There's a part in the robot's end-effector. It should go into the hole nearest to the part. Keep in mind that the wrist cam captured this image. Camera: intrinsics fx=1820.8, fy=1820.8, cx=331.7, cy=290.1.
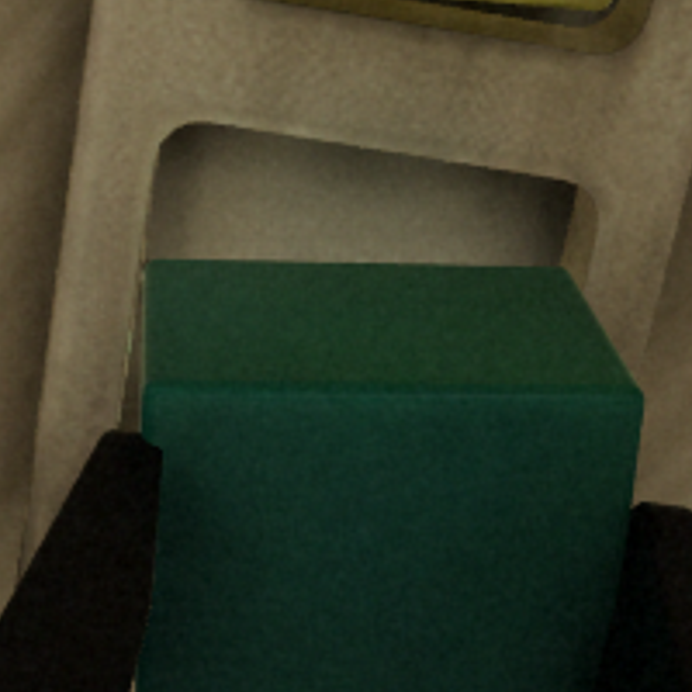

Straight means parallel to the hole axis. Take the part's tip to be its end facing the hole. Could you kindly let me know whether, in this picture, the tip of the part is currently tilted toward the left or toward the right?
The tip is tilted toward the left.
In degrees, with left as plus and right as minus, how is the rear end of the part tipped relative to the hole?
-4°
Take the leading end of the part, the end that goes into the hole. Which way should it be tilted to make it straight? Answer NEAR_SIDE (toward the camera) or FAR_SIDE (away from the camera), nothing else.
FAR_SIDE
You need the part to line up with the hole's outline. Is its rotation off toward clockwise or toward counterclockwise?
It's off toward counterclockwise.
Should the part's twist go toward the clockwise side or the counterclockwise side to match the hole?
clockwise
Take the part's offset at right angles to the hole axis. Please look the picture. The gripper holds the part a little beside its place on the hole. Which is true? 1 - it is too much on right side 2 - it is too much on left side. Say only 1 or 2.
2
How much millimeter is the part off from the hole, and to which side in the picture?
0.6 mm to the left
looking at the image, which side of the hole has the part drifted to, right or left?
left
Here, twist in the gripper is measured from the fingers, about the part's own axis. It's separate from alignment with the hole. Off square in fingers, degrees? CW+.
-8°
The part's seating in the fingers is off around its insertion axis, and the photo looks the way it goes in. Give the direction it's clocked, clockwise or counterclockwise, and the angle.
counterclockwise, 8°
